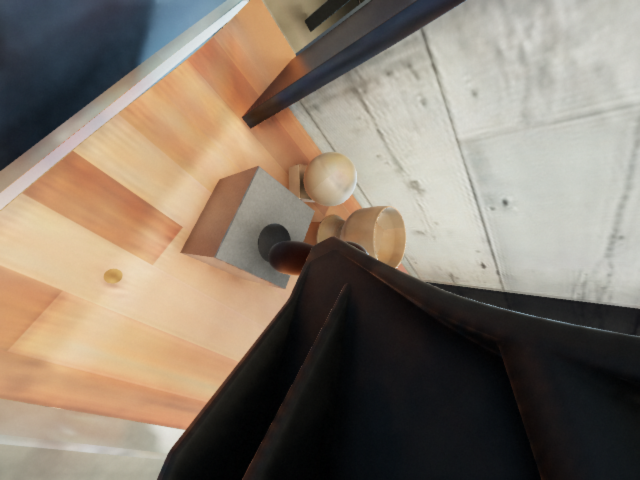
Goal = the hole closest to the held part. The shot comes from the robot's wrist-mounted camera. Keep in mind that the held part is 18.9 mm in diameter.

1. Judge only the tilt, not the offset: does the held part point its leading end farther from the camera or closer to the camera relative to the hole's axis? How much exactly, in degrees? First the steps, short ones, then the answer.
If it were straight, the held part would be seen about 37° from end-on
It's seen about 24° from end-on
Its back end leans 37 - 24 = 13° closer to the camera, so its leading end points farther from the camera
Answer: Farther, 13°
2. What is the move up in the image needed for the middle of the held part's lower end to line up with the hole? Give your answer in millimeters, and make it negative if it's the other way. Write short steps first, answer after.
Leading end at [281, 256], hole at [275, 243]
Gap along the axis ≈ 3.6 mm
Pushed straight in, it lands at [277, 256]
Its miss has a component of 12.6 px down in the image
Scale that way ≈ 1.64 px/mm
Offset = 12.6 / 1.64 = 7.7 mm
Answer: 7.7
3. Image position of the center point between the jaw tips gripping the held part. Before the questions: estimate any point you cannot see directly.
[339, 254]
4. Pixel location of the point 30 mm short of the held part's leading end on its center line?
[305, 259]
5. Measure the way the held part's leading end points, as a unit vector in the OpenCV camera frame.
[-0.53, 0.01, 0.85]
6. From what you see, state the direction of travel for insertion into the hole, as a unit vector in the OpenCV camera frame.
[-0.71, -0.01, 0.70]
